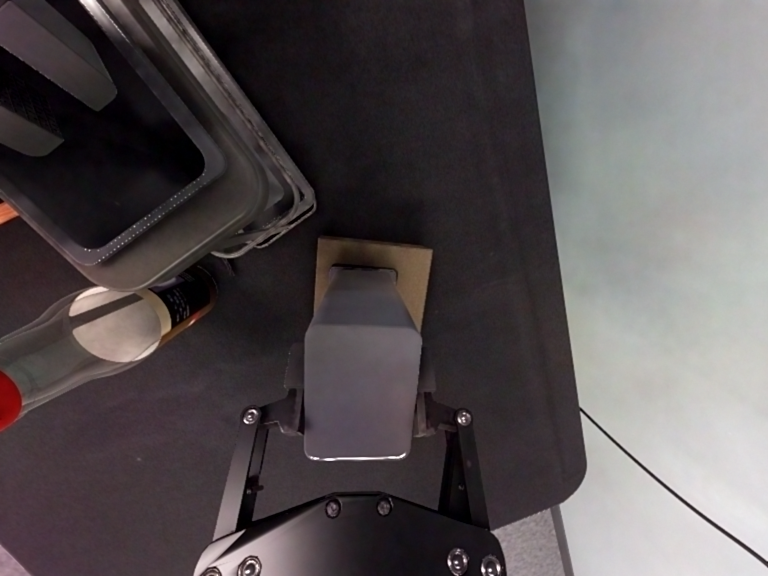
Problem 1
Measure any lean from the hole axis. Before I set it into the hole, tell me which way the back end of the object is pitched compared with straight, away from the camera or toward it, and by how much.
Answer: Toward the camera by 2°
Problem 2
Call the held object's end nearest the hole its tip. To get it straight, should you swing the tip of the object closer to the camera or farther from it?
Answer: closer
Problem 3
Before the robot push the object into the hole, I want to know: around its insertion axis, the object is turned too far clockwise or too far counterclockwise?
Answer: Too far counterclockwise
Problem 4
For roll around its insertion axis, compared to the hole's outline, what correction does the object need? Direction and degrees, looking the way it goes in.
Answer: Clockwise 3°
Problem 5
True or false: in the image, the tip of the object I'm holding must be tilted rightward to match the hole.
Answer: False
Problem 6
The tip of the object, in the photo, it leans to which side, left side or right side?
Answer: right
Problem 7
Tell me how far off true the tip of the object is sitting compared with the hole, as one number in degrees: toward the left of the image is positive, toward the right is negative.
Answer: -3°
